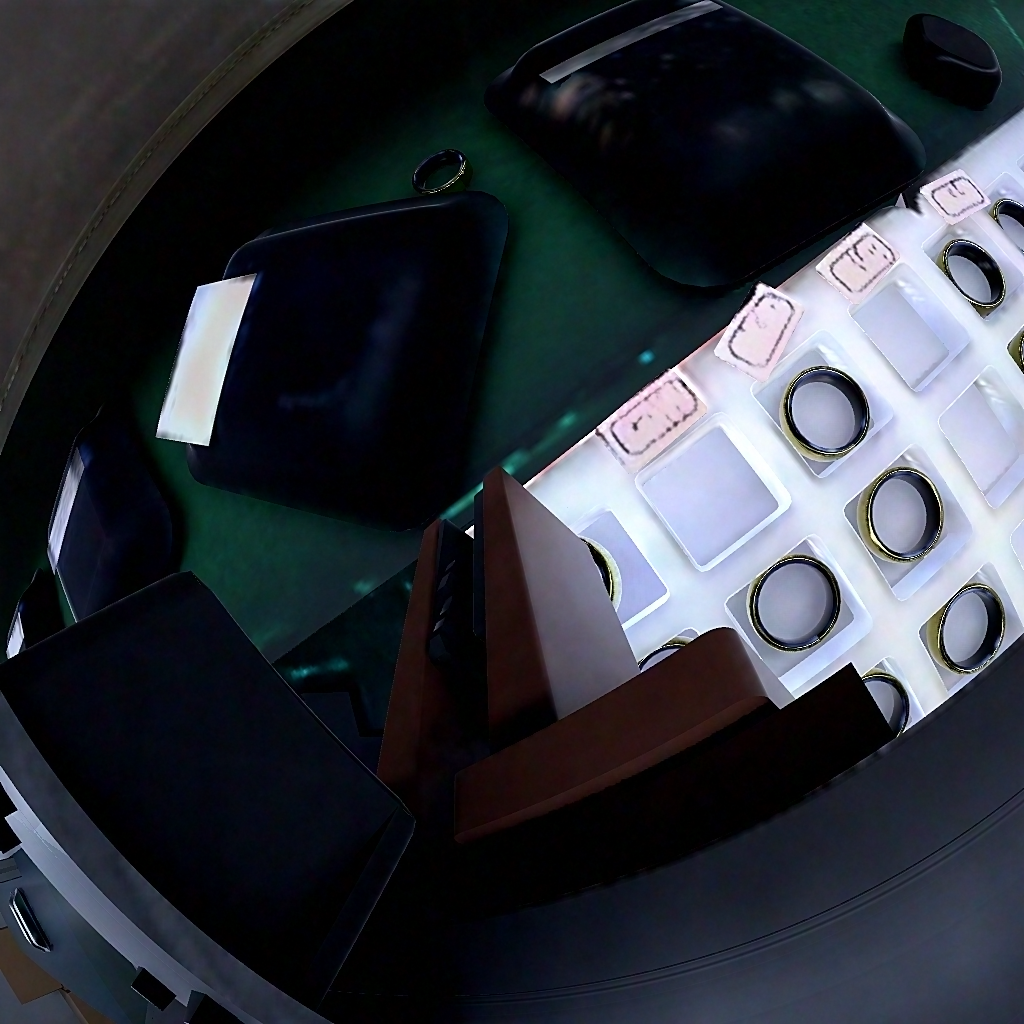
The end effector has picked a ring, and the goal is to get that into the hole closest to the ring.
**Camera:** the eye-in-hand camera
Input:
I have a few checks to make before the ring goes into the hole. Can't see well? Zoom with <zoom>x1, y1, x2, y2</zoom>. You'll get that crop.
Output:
<zoom>470, 440, 800, 770</zoom>
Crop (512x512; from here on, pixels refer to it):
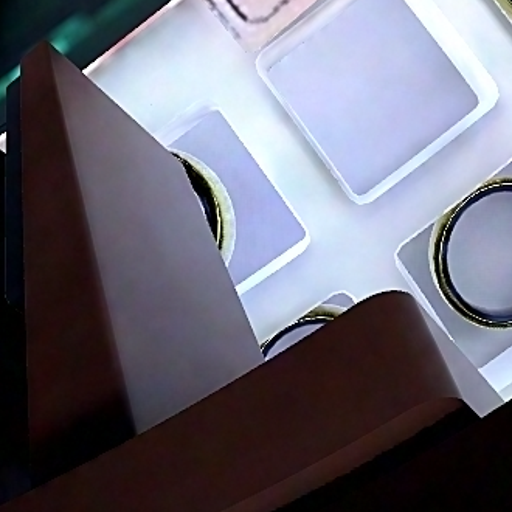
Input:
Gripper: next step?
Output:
Swing the ring's back end 7 degrees right, pivoting on its leading end. Move the ring 3 mm right. Then guide it straight in.
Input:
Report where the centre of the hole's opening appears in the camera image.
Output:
(188, 219)
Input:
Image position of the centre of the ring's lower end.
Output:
(158, 228)
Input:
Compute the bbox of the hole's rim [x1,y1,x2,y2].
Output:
[70, 94, 313, 341]
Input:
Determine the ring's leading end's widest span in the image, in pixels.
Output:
161 px
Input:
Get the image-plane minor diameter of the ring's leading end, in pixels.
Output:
150 px
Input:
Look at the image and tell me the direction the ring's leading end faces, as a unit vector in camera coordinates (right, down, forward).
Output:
[0.46, 0.07, 0.89]
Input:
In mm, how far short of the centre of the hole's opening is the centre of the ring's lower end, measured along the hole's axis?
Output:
Can't tell exactly from nearly end-on: about 2 to 15 mm. A look from the side would help.
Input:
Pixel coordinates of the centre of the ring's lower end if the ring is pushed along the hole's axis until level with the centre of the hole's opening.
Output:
(169, 225)
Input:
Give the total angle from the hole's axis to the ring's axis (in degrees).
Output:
7 degrees
